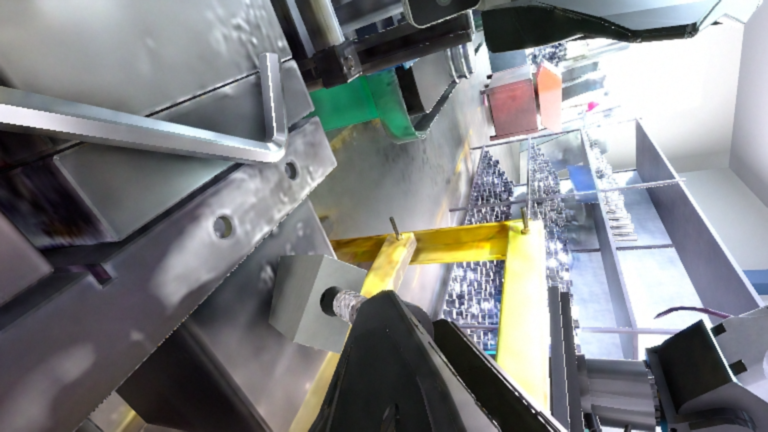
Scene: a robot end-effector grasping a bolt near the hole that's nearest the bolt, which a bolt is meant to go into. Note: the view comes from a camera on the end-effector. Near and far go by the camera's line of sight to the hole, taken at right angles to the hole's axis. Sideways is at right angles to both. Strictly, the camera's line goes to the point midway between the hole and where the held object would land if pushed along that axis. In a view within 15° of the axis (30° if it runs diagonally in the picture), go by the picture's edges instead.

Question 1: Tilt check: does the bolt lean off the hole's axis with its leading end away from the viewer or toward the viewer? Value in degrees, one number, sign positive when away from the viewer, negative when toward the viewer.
2
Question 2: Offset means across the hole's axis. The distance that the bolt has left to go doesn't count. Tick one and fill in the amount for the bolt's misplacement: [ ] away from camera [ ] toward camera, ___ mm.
Away from camera, 2.1 mm
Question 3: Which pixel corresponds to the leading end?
(345, 303)
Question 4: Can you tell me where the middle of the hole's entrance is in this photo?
(334, 301)
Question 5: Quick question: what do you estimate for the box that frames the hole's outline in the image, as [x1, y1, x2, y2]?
[319, 286, 348, 316]
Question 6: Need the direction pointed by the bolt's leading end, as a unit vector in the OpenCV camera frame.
[-0.41, 0.04, 0.91]
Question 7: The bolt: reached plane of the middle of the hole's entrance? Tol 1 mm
no
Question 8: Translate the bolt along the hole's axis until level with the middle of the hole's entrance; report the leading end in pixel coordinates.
(339, 302)
